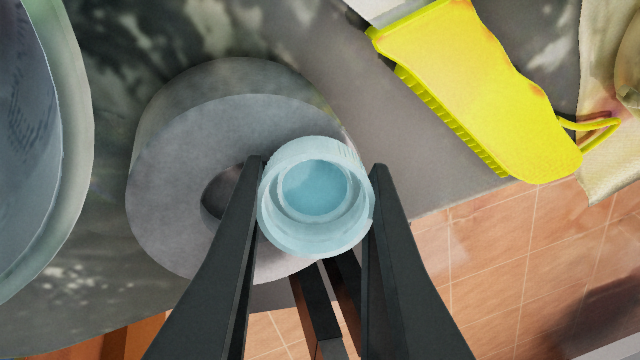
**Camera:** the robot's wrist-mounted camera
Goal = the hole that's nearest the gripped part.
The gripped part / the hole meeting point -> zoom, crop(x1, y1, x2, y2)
crop(90, 0, 450, 360)
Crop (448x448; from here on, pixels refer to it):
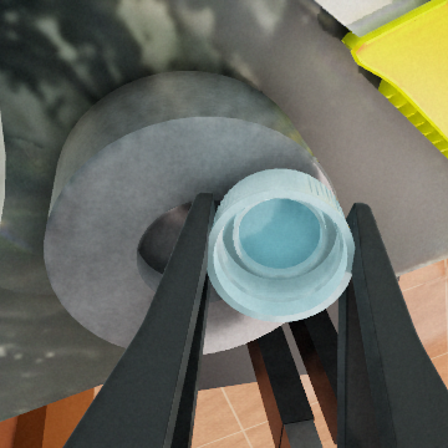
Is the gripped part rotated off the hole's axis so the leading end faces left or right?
Right
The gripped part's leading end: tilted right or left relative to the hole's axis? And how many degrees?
Right, 11°
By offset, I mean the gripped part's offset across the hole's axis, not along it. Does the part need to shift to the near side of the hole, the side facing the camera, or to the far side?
far
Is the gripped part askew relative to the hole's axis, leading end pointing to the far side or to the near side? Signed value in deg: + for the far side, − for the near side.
13
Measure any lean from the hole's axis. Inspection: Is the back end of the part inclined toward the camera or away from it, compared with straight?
The back end is inclined 13° toward the camera.
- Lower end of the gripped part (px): (279, 227)
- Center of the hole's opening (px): (204, 255)
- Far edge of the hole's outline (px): (221, 299)
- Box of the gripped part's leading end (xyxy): [215, 167, 342, 281]
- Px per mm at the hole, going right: 4.1
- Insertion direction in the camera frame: [-0.26, -0.56, 0.79]
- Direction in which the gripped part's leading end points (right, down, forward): [-0.03, -0.42, 0.91]
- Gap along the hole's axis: 5.8 mm
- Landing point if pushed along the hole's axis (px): (273, 214)
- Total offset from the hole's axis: 20.1 mm
